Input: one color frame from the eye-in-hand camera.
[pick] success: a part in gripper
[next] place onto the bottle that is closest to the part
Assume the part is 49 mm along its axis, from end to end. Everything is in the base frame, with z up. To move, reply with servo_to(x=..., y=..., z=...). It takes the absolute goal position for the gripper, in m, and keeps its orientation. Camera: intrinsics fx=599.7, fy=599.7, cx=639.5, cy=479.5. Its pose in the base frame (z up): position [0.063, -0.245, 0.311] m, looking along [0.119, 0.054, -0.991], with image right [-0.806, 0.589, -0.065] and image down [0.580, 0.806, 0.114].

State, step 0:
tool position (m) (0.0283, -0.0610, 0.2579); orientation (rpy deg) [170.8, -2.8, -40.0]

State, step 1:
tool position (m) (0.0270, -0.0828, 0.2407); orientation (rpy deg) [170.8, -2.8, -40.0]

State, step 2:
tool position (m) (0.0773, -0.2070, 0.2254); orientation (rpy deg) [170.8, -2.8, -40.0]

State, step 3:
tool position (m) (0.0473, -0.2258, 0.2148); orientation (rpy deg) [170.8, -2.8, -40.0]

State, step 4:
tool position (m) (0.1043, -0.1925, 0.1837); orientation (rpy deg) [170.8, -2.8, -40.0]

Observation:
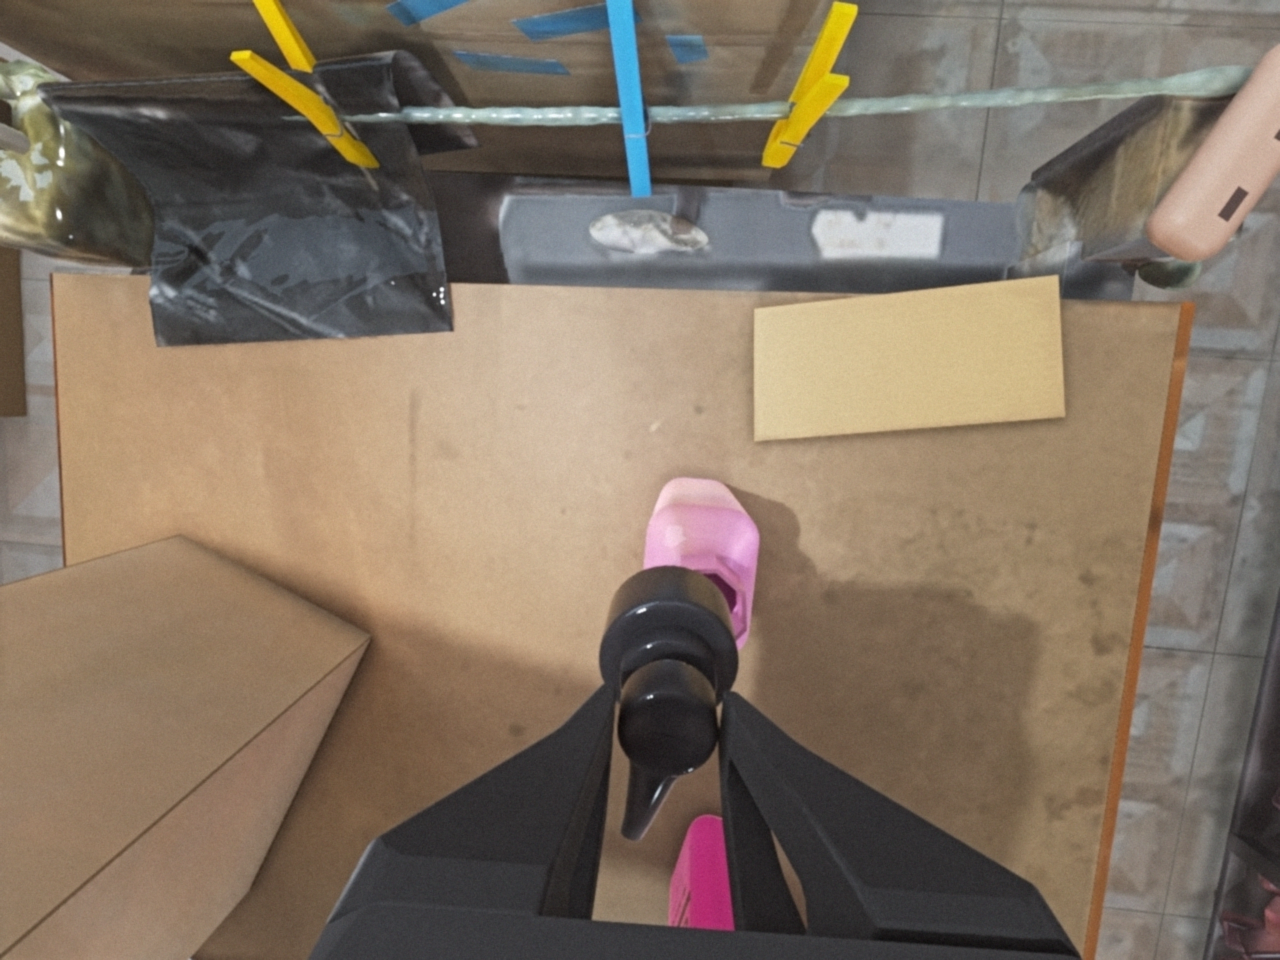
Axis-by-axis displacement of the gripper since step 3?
(0.0570, 0.0333, -0.0311)
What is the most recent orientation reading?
[170.8, -2.8, -40.0]
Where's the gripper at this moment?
(0.1043, -0.1925, 0.1837)
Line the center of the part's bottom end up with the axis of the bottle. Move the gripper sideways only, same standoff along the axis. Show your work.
Now at (0.1043, -0.1925, 0.1837)
Move by (-0.0069, 0.0071, 0.0000)
x: 0.1043 - 0.0069 = 0.0974
y: -0.1925 + 0.0071 = -0.1854
z: 0.1837 + 0.0000 = 0.1837
So: servo_to(x=0.0974, y=-0.1854, z=0.1837)
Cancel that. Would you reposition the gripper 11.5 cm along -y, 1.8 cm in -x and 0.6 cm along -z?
servo_to(x=0.0863, y=-0.3075, z=0.1777)
